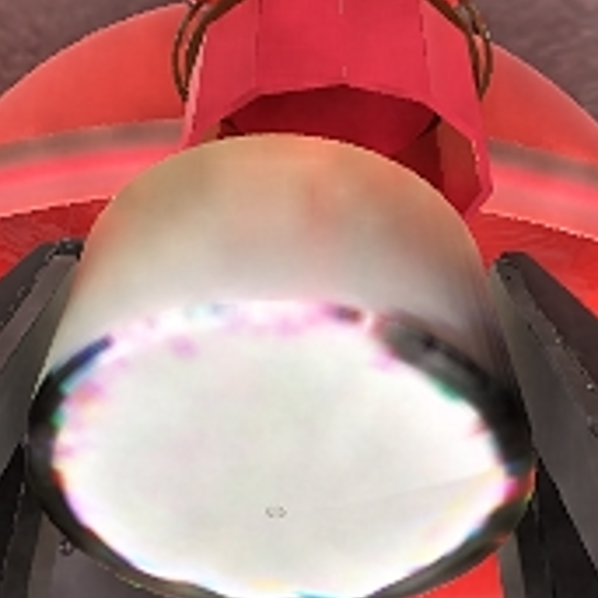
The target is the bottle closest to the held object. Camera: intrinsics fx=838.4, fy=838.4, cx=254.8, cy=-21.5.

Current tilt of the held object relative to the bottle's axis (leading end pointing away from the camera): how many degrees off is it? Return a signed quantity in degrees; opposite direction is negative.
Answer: 13
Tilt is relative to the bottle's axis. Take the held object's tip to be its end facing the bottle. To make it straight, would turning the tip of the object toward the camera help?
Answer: Yes
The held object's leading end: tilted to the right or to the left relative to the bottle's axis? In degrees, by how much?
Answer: 1° left
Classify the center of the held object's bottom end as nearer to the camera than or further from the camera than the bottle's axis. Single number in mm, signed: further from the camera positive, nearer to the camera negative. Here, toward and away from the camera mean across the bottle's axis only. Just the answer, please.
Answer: -0.4
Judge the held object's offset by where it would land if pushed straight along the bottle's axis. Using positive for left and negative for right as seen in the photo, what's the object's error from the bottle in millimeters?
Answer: +6.3 mm
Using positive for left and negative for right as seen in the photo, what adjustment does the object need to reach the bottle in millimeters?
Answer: -6.3 mm
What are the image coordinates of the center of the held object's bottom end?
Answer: (280, 290)
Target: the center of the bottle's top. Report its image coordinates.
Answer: (333, 185)
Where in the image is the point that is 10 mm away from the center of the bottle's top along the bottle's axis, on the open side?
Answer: (334, 255)
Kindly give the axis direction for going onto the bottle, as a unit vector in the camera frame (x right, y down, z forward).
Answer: [0.05, -0.64, 0.76]
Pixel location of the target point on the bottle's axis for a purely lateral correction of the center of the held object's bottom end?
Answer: (335, 294)
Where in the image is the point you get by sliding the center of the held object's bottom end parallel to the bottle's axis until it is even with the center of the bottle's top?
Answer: (283, 182)
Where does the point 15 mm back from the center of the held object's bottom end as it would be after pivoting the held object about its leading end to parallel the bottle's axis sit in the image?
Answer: (276, 428)
